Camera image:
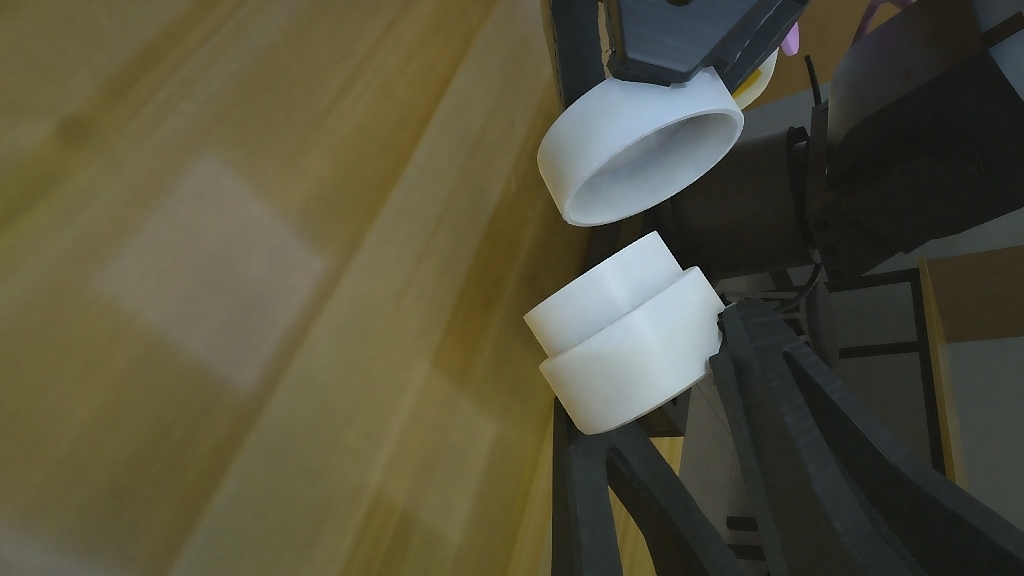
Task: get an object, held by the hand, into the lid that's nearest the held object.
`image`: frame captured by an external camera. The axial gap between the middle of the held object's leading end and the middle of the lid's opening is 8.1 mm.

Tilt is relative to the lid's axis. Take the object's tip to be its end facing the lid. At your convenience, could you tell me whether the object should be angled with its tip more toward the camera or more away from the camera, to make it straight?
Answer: Away
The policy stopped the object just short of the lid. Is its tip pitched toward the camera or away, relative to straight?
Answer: Its tip is pitched toward the camera.
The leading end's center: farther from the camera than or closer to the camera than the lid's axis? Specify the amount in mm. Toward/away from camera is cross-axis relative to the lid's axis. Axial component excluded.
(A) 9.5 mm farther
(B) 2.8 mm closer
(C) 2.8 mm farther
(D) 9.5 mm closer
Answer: A
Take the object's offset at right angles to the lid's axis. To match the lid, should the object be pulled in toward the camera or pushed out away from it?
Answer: Pulled in
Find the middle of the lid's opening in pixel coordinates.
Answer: [652, 173]
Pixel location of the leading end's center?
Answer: [588, 274]
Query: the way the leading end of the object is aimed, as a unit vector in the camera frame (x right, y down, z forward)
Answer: [-0.54, -0.84, 0.09]
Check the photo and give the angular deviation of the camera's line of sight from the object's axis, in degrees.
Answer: 88°
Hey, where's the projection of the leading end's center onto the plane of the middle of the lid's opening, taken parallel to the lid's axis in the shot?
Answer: [570, 237]
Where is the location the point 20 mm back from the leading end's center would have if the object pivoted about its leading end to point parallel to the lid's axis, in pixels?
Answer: [638, 373]
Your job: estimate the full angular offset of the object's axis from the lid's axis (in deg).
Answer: 14°
